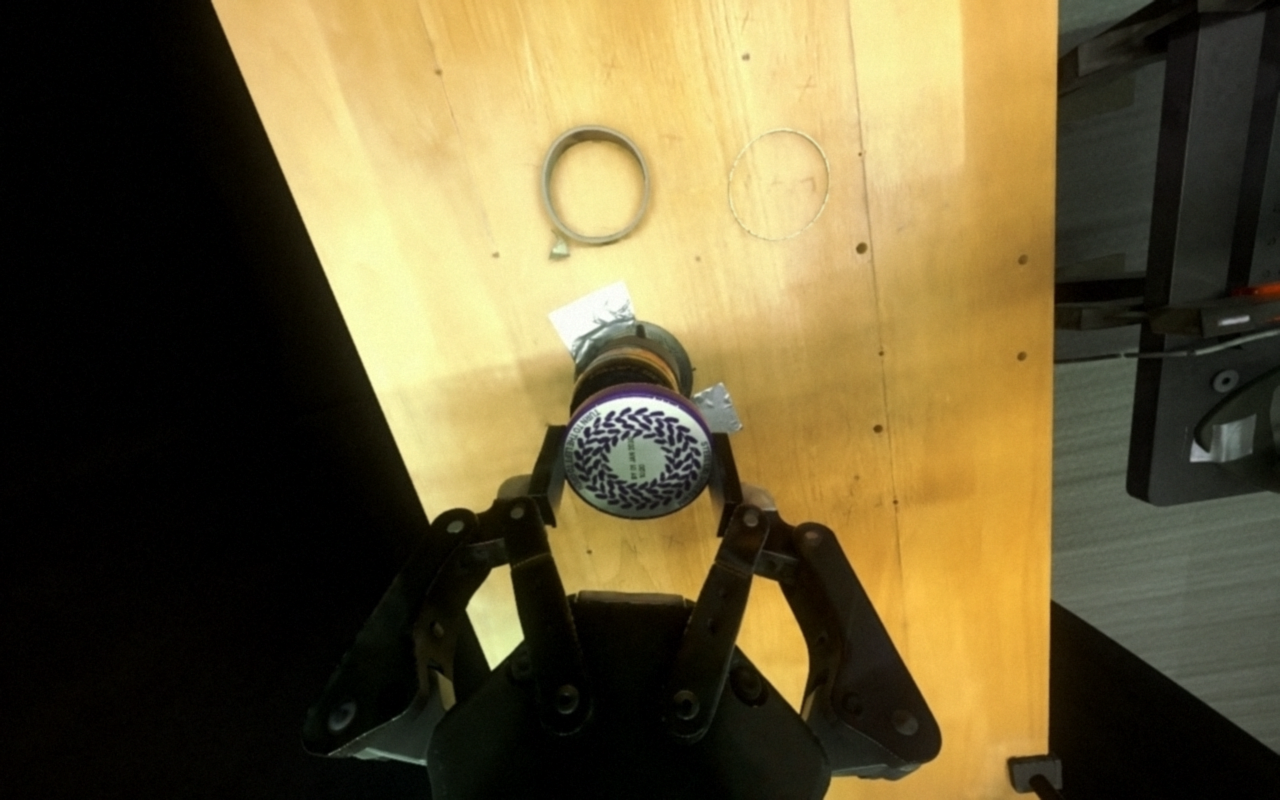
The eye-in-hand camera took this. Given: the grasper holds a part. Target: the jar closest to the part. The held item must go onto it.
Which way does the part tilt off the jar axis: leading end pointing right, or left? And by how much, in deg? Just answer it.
left, 2.3°
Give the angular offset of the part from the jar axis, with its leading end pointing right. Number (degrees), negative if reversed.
-2.3
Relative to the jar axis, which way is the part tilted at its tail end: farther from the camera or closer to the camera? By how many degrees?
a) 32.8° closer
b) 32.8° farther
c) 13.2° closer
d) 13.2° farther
d
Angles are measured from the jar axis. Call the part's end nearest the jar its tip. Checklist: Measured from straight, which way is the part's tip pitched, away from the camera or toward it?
The tip is pitched 13.2° toward the camera.
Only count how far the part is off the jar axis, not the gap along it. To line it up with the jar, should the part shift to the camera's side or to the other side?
the other side
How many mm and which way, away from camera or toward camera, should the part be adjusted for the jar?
2 mm away from the camera.
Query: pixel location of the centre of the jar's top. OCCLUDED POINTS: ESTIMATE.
(621, 424)
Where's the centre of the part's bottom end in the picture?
(637, 449)
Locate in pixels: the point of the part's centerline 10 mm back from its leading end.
(637, 462)
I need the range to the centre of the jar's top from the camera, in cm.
20.8 cm
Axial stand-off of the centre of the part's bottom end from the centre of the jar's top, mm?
41 mm
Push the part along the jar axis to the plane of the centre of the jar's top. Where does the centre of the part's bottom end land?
(640, 422)
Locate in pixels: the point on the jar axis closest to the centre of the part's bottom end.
(615, 451)
